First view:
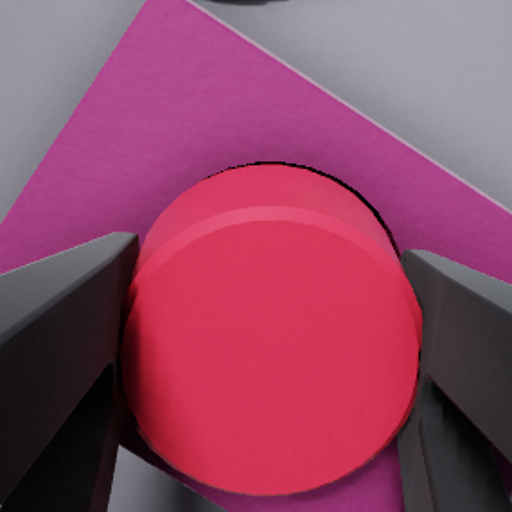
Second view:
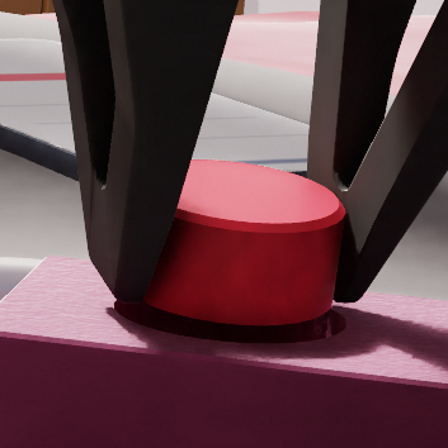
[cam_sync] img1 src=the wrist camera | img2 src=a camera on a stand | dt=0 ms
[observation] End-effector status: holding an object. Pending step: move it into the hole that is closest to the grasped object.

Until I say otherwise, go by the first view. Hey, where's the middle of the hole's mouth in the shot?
(270, 297)

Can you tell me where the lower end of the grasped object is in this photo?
(266, 293)

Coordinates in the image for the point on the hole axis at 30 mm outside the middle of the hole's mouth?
(281, 439)

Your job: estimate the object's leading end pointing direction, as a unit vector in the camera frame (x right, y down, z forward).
[-0.03, -0.16, 0.99]

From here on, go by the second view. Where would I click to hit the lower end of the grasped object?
(224, 287)

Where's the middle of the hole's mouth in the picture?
(230, 313)

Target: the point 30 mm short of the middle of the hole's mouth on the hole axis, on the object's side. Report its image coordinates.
(248, 97)

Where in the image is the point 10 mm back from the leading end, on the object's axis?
(233, 218)

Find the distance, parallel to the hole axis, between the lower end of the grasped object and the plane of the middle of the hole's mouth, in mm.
3 mm

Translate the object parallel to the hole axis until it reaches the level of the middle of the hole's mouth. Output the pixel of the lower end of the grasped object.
(222, 310)

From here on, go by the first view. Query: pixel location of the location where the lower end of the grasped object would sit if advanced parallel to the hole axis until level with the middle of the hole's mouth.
(266, 283)

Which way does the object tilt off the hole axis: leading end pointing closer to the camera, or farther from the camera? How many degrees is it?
Closer, 5.9°

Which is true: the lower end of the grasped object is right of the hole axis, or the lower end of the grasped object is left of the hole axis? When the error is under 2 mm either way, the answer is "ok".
ok

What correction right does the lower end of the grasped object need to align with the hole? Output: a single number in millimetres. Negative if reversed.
0

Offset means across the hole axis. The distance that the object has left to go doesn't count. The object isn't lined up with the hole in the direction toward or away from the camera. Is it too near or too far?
Too near

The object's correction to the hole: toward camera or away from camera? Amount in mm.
Away from camera, 2 mm.

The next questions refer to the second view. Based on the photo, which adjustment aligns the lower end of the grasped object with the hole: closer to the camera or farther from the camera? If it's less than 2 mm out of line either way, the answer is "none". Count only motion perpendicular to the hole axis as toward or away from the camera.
none

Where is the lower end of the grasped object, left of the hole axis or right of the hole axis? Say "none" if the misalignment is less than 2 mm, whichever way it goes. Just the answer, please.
none
